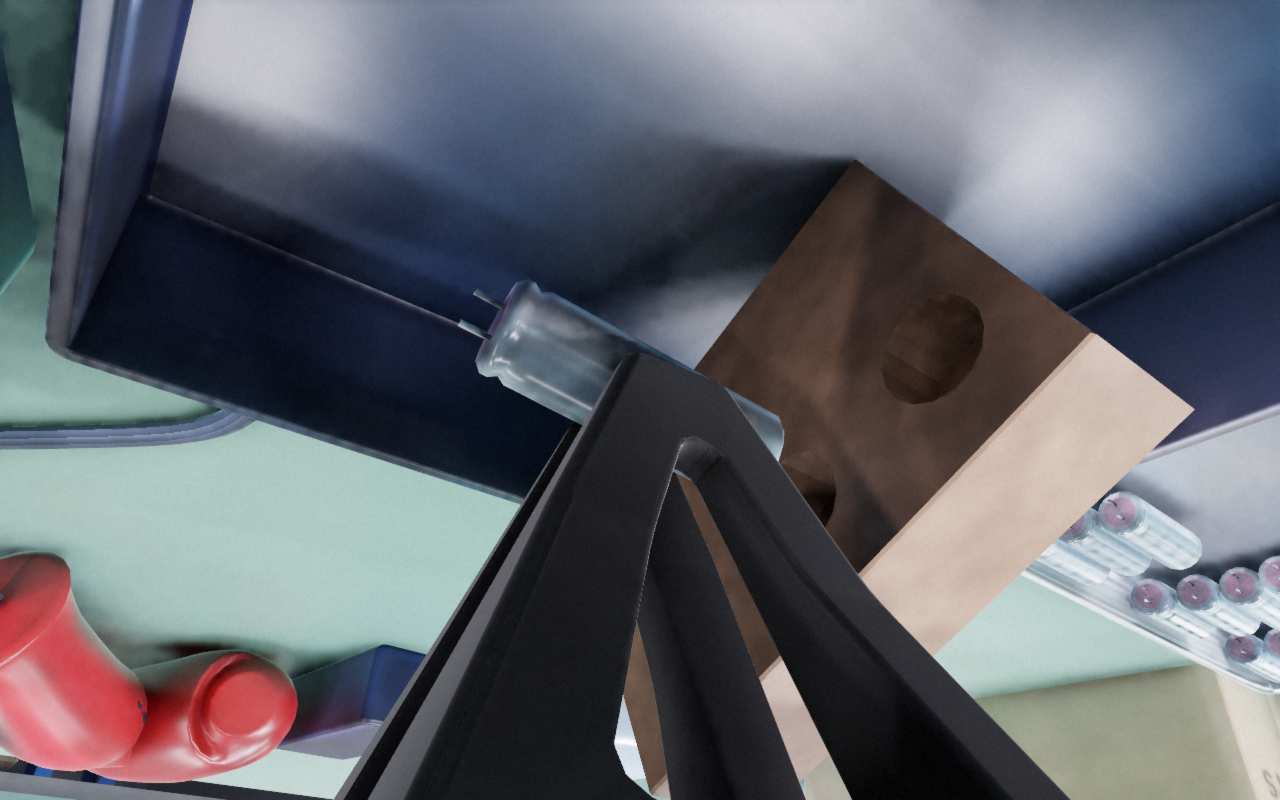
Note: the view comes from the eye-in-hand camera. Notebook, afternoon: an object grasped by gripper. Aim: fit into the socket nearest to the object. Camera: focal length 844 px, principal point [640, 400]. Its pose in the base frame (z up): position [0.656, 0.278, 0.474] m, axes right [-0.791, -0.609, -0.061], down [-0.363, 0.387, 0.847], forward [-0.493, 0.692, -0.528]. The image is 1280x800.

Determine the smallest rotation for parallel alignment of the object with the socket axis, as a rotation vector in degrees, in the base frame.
[0, -11, -10]

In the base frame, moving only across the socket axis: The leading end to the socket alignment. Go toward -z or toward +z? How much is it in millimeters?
-z, 1.9 mm

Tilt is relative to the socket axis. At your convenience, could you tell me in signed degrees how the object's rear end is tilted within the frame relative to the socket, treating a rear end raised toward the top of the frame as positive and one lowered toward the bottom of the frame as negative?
+3°

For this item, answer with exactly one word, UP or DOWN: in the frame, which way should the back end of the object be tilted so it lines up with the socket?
DOWN

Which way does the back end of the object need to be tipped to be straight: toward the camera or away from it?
The back end needs to be tipped toward the camera.

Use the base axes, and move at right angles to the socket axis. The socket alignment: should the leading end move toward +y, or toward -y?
+y

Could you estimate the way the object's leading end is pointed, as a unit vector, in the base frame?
[-0.97, -0.17, 0.19]

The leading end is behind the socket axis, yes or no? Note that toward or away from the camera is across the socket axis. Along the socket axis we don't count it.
No

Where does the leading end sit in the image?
[757, 460]

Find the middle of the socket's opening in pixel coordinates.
[793, 502]

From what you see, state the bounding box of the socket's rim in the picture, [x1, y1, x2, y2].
[755, 451, 836, 555]

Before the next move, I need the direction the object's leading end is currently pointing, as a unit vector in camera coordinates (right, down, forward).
[0.85, 0.45, 0.26]

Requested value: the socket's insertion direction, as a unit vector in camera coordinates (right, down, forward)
[0.79, 0.36, 0.49]

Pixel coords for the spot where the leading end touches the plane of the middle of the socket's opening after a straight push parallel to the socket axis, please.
[838, 496]
